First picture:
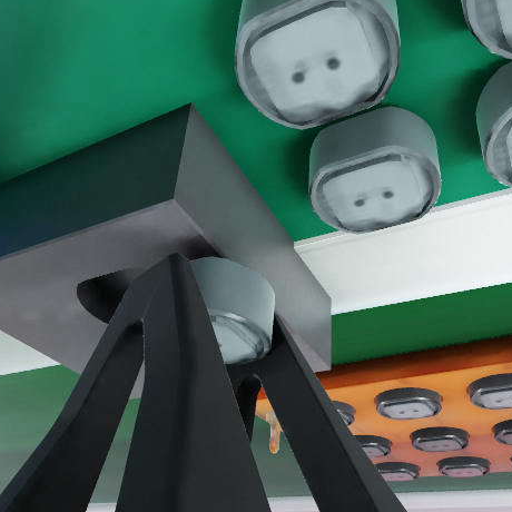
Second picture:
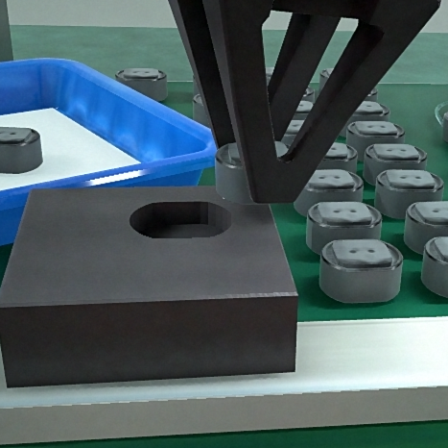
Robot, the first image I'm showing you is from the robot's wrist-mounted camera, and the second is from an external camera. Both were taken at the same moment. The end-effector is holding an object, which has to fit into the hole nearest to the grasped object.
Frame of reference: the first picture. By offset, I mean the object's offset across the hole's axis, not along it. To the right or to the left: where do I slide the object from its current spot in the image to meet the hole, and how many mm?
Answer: To the left, 15 mm

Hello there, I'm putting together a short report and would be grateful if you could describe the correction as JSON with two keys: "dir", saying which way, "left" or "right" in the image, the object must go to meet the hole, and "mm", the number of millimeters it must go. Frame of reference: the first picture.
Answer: {"dir": "left", "mm": 15}

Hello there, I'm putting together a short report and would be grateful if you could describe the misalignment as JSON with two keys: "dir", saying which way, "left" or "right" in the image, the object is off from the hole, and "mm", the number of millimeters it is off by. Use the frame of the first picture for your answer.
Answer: {"dir": "right", "mm": 15}

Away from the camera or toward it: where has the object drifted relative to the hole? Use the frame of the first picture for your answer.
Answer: Toward it
